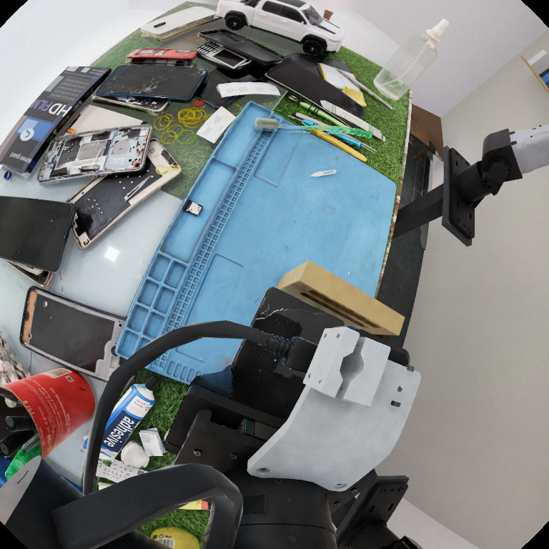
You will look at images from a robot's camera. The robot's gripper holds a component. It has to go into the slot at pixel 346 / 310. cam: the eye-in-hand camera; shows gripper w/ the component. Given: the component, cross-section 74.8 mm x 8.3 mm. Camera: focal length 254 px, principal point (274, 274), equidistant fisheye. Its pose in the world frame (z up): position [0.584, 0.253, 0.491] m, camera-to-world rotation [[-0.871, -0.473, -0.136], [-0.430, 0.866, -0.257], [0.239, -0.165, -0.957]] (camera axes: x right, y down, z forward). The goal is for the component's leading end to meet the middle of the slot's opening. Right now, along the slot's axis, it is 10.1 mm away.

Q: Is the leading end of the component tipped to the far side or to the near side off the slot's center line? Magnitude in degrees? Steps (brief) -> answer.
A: If it were straight, the component would be seen about 78° from end-on
It's seen about 82° from end-on
Its tail end leans 82 - 78 = 4° to the far side, so its leading end points to the near side
Final answer: 4° to the near side
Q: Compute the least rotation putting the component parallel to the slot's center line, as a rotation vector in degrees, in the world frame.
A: [4, 0, -1]
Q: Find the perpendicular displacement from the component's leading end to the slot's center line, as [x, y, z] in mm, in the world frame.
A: [-34.1, 0.0, 1.5]
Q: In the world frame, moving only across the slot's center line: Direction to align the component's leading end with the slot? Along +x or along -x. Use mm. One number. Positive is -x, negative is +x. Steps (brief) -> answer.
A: Move right ≈ 32.0 mm, along [-0.92, 0.00, 0.39]
Move to the far side ≈ 11.8 mm, along [-0.39, 0.00, -0.92]
x: 32.0 × -0.92 + 11.8 × -0.39 = -34.0 mm
Final answer: 34.0
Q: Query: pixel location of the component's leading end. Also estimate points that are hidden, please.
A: (309, 304)
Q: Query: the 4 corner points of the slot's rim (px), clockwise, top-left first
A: (307, 291), (312, 289), (382, 328), (374, 328)
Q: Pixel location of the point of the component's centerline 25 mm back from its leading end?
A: (296, 331)
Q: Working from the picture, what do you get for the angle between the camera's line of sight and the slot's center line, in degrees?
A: 76
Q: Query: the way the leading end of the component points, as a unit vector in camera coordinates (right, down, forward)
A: [0.43, -0.89, 0.18]
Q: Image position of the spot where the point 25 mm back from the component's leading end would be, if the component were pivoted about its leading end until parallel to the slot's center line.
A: (297, 331)
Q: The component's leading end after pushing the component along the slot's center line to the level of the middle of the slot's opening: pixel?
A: (314, 293)
